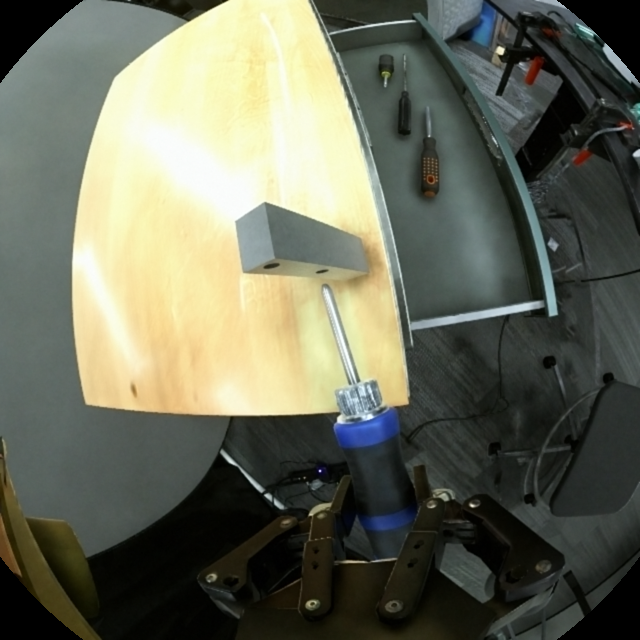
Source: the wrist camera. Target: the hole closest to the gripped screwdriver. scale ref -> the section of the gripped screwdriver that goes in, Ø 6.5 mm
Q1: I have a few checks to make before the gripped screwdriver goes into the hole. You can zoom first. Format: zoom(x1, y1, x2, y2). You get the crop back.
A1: zoom(280, 240, 380, 340)
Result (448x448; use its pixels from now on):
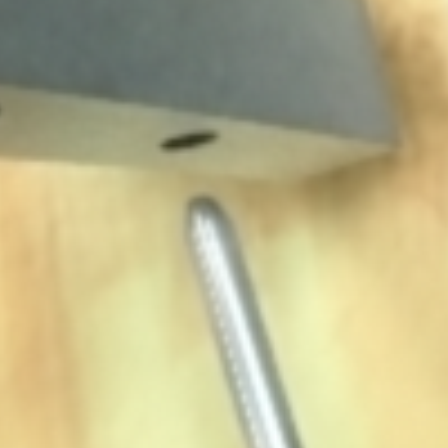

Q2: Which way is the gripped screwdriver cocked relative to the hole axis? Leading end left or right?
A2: Left

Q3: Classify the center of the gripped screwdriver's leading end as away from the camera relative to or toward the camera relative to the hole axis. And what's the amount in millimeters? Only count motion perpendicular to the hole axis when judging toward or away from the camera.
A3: Unclear from this view: somewhere between 6 mm toward and 5 mm away. I'd look again from closer, or from another side.

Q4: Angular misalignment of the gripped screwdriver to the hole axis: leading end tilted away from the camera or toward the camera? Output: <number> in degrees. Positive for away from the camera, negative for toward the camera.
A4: 7

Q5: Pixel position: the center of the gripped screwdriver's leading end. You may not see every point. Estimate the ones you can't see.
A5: (199, 199)

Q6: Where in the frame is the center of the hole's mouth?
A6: (189, 141)

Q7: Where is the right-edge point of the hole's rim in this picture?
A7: (218, 134)

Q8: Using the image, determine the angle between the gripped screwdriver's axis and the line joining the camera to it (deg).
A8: 74°

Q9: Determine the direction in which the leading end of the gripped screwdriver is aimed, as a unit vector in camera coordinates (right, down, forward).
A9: [-0.27, -0.95, 0.16]

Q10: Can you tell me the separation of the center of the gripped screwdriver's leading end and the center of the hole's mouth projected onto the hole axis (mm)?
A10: 7 mm

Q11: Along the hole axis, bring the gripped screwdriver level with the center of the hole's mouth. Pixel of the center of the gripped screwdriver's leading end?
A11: (187, 145)

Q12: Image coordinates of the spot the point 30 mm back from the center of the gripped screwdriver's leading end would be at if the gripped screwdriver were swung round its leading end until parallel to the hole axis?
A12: (250, 433)
